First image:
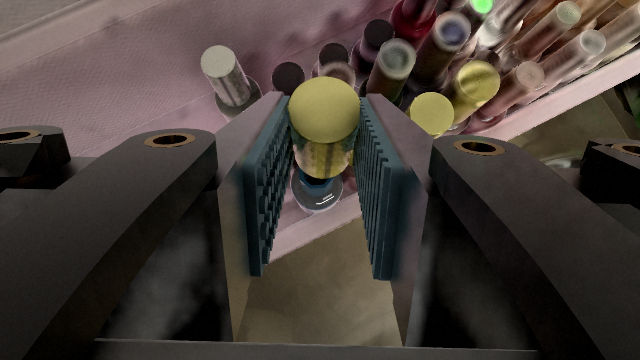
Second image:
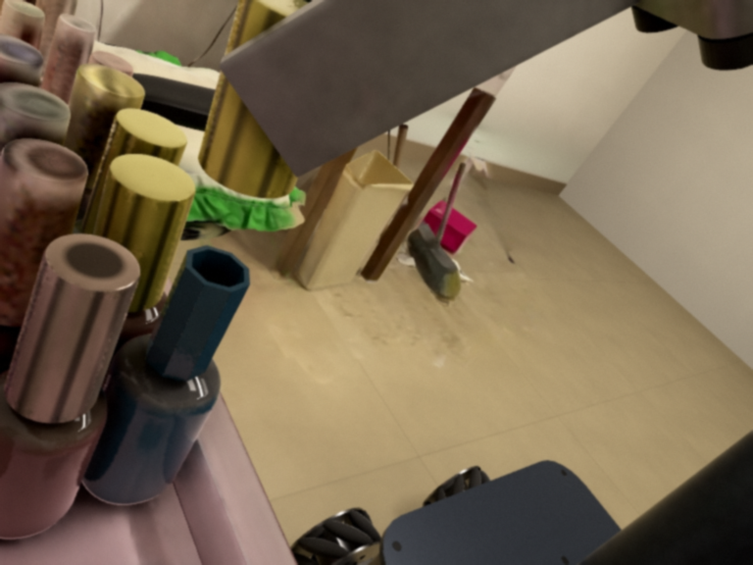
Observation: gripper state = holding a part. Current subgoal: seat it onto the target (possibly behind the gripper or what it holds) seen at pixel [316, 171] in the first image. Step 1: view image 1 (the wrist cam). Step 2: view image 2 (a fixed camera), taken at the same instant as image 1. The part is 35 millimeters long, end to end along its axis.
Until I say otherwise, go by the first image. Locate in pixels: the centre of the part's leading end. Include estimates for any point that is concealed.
[322, 151]
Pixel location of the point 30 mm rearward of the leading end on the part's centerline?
[324, 116]
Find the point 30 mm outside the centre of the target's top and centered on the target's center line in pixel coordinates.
[315, 155]
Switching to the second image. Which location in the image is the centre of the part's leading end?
[247, 172]
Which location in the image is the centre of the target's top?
[218, 267]
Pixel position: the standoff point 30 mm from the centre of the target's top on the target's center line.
[268, 161]
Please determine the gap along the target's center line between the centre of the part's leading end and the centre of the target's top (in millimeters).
24.4 mm
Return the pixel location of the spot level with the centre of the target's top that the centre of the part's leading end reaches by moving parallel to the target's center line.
[208, 257]
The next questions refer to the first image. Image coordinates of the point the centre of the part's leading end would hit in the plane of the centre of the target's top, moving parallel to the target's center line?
[322, 164]
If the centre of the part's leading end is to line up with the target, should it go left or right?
Left
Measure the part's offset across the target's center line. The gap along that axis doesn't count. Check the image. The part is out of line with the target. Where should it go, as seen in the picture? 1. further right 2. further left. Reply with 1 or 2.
2
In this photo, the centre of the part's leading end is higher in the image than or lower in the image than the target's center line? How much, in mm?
Higher, 2.8 mm
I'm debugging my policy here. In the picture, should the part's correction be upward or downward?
Downward
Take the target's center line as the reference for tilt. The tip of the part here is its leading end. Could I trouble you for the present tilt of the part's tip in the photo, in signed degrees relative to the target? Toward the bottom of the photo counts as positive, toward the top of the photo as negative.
+6°
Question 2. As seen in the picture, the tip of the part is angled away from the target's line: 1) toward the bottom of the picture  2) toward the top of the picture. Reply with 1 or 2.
1
